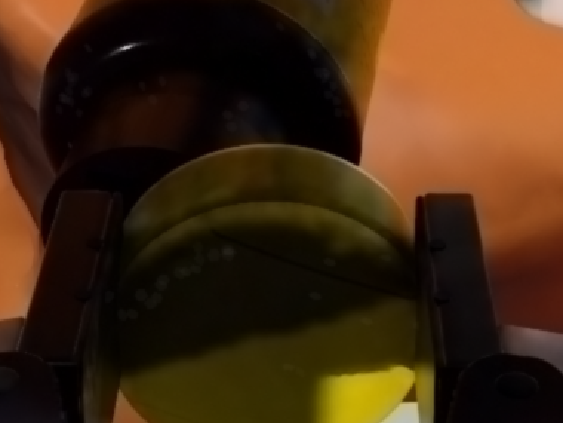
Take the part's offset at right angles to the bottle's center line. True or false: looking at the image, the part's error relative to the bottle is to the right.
True
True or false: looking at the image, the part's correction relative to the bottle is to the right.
False
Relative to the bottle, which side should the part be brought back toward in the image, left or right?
Left
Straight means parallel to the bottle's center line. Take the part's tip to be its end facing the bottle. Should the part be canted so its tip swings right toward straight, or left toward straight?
Right
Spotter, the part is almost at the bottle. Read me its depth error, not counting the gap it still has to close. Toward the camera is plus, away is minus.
+8.2 mm
